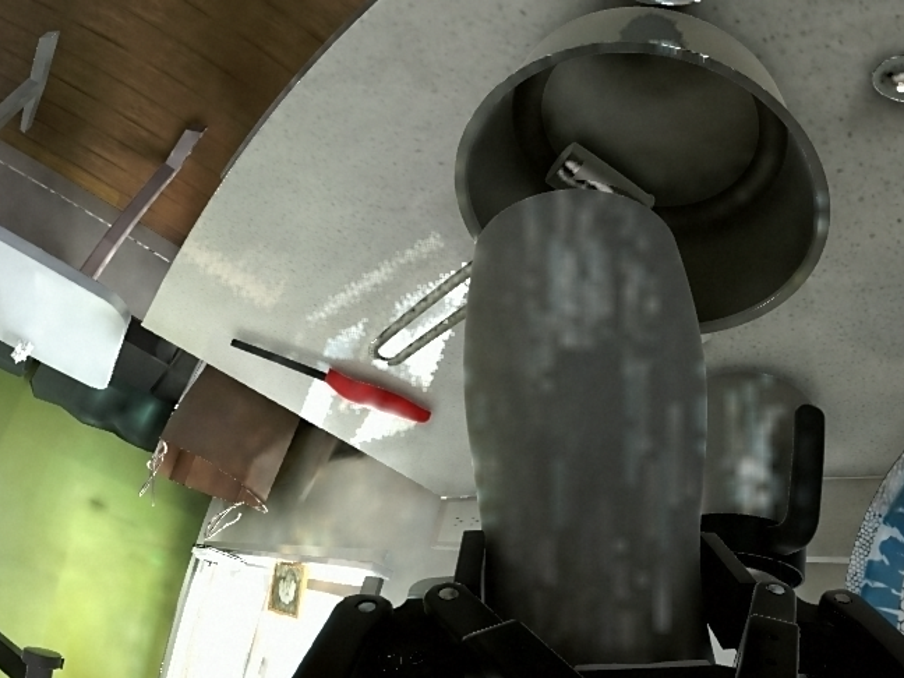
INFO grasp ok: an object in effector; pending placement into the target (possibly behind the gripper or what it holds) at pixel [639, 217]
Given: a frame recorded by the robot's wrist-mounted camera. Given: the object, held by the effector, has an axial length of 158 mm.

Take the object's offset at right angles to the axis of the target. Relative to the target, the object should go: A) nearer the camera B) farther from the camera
B
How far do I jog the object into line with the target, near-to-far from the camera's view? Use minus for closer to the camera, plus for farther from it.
+4 mm
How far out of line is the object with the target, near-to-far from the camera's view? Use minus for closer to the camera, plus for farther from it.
-4 mm
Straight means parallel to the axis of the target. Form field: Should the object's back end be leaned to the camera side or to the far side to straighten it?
The back end should be leaned 7.6° to the camera side.
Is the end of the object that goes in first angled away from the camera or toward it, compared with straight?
toward
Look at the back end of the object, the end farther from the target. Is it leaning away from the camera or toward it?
Away
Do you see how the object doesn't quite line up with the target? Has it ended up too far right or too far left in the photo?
It's ended up too far left.
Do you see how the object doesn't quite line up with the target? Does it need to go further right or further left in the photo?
It needs to go further right.
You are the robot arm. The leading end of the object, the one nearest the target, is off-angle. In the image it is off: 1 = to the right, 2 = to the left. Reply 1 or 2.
2
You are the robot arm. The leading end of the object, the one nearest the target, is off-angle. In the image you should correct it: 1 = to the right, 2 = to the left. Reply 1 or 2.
1
